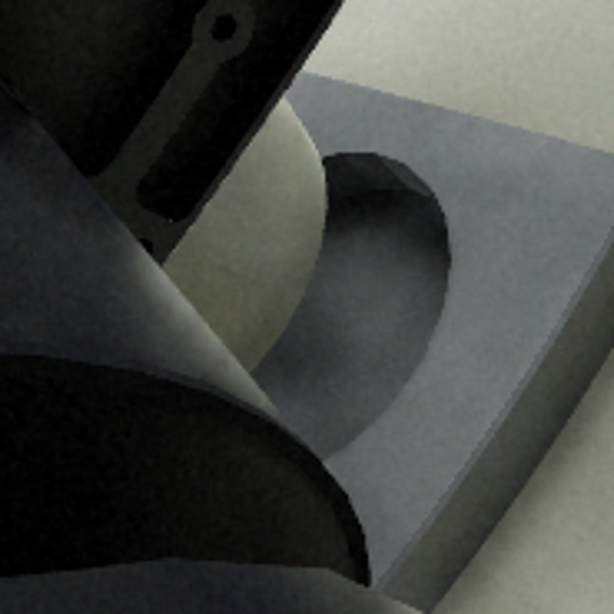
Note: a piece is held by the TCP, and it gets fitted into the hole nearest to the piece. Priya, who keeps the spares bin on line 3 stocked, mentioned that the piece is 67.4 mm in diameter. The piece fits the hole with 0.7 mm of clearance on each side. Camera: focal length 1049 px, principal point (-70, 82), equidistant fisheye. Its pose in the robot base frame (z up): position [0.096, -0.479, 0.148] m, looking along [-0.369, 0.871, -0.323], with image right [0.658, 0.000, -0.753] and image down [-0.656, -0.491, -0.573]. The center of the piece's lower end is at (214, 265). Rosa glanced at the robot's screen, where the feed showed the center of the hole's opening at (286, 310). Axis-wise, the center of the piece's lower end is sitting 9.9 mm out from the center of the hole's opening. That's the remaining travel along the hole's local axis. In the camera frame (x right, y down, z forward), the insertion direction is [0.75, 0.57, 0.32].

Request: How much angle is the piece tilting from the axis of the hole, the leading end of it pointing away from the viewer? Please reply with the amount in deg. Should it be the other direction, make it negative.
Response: -5.4
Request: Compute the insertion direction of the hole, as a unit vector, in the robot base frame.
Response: [0.00, 0.00, -1.00]
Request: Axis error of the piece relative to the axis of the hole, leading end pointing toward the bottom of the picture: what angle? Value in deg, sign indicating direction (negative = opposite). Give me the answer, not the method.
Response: -8.9
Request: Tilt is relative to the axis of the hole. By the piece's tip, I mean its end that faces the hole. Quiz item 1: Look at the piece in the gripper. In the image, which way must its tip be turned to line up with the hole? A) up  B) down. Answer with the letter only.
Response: B
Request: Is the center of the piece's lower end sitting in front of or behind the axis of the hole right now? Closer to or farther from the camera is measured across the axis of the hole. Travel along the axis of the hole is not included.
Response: Behind
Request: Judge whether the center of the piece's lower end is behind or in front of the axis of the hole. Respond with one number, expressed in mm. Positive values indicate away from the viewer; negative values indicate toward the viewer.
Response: +13.3
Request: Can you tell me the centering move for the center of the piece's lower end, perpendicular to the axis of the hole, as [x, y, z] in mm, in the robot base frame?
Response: [6.4, -11.8, 0.0]
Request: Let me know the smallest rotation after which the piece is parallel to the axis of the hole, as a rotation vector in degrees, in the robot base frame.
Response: [2, 10, 0]
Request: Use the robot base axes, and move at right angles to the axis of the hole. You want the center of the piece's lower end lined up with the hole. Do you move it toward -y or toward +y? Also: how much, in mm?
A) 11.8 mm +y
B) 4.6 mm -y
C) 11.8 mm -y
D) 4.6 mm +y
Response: C
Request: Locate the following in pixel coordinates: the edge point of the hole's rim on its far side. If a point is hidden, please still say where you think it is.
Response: (201, 243)
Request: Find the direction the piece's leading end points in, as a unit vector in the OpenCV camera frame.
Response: [0.86, 0.46, 0.23]
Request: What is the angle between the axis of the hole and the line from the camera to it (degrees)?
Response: 48.1°
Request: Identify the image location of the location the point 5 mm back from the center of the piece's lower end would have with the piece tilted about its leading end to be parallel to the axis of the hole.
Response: (197, 252)
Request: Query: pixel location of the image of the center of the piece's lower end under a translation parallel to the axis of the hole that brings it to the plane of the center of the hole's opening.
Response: (245, 290)
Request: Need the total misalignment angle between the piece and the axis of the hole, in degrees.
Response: 10.3°
